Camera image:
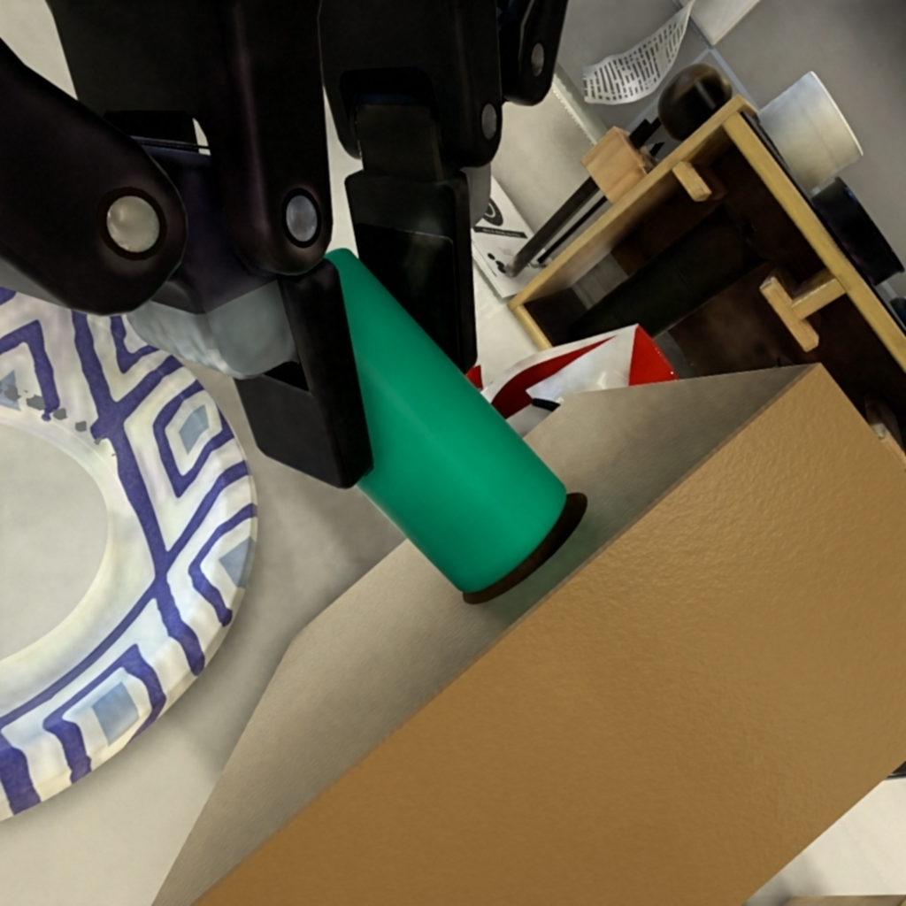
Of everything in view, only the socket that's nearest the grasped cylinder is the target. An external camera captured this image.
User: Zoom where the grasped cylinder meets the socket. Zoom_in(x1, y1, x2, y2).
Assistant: zoom_in(280, 280, 680, 680)
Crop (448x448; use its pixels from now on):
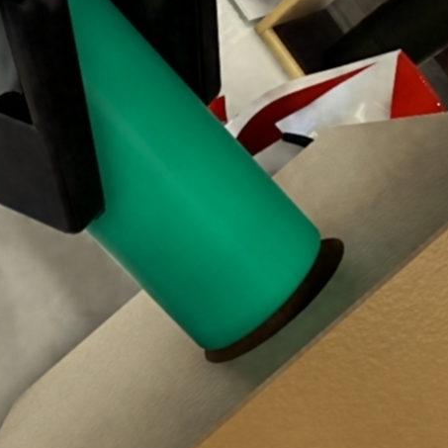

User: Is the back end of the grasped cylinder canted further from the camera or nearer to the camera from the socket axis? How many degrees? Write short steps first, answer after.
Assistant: If it were straight, the grasped cylinder would be seen about 75° from end-on
It's seen about 72° from end-on
Its back end leans 75 - 72 = 3° nearer to the camera, so its leading end points further from the camera
So: 3 degrees nearer

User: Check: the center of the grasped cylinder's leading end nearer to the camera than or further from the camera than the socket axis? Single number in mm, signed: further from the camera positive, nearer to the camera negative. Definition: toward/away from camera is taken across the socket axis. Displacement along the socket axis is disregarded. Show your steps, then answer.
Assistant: Leading end at [258, 287], socket at [272, 297]
Gap along the axis ≈ 2.4 mm
Pushed straight in, it lands at [267, 297]
Its miss has a component of 3.5 px further from the camera
Scale that way ≈ 1.64 px/mm
Offset = 3.5 / 1.64 = 2.1 mm
So: 2.1

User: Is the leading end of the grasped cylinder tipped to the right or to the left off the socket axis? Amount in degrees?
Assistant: 3 degrees right

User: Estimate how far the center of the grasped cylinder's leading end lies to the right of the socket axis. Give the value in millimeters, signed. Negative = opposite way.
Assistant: -0.6

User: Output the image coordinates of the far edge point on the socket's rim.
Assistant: [256, 280]

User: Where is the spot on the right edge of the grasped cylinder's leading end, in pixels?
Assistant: [319, 228]

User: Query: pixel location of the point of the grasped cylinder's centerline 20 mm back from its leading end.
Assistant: [181, 208]

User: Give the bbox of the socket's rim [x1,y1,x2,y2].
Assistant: [204, 238, 344, 362]

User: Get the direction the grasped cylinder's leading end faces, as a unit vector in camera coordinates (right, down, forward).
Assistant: [0.69, 0.71, 0.15]

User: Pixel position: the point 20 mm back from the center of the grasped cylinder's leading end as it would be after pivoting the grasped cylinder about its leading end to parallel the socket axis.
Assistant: [185, 203]

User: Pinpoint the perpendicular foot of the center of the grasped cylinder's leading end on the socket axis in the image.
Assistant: [263, 287]

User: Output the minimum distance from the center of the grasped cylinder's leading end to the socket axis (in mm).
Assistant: 2.2
